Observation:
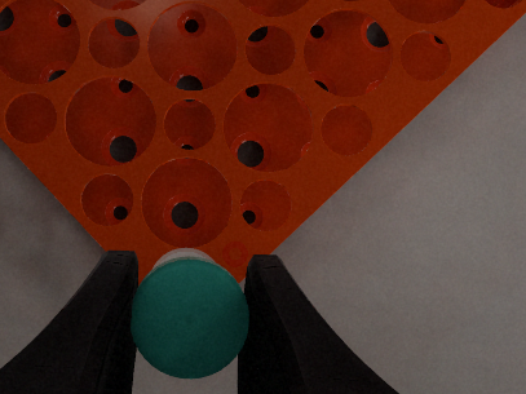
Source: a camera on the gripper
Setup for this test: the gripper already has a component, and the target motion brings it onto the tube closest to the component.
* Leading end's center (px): [189, 314]
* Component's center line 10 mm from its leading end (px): [189, 319]
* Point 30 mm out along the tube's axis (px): [188, 289]

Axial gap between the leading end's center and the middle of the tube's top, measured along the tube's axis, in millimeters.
Unclear from nearly end-on: probably 24 to 40 mm. A look from the side would settle it.

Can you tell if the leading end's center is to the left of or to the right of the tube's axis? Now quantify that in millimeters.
0.2 mm right
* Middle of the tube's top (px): [185, 284]
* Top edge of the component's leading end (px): [189, 256]
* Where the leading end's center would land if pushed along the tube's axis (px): [186, 305]
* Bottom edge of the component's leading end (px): [189, 372]
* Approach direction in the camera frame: [-0.03, 0.04, 1.00]
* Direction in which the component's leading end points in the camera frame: [-0.02, 0.03, 1.00]

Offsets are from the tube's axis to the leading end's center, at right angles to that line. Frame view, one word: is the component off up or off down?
down

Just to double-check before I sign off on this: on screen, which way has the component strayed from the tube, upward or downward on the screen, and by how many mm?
Downward, 4.6 mm
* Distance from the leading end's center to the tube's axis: 4.6 mm
